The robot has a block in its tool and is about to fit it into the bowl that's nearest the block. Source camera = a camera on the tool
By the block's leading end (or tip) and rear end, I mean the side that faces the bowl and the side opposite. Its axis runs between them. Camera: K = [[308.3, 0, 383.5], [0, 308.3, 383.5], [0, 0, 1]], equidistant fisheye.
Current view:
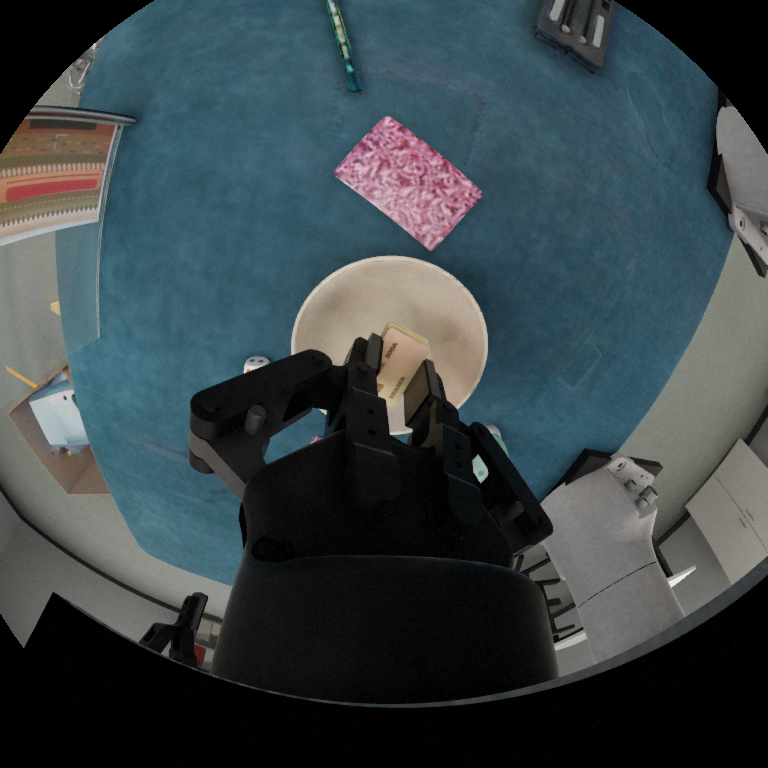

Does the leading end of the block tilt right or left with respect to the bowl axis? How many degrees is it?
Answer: right, 2°
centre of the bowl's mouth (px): [390, 358]
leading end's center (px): [391, 360]
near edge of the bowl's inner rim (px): [380, 261]
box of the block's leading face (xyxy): [356, 318, 430, 397]
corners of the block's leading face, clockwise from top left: [389, 318], [430, 339], [393, 397], [356, 380]
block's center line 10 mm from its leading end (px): [392, 368]
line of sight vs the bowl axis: 26°
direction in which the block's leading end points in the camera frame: [0.01, -0.49, 0.87]
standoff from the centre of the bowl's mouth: 2 mm
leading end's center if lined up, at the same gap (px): [391, 359]
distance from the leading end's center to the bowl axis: 1 mm
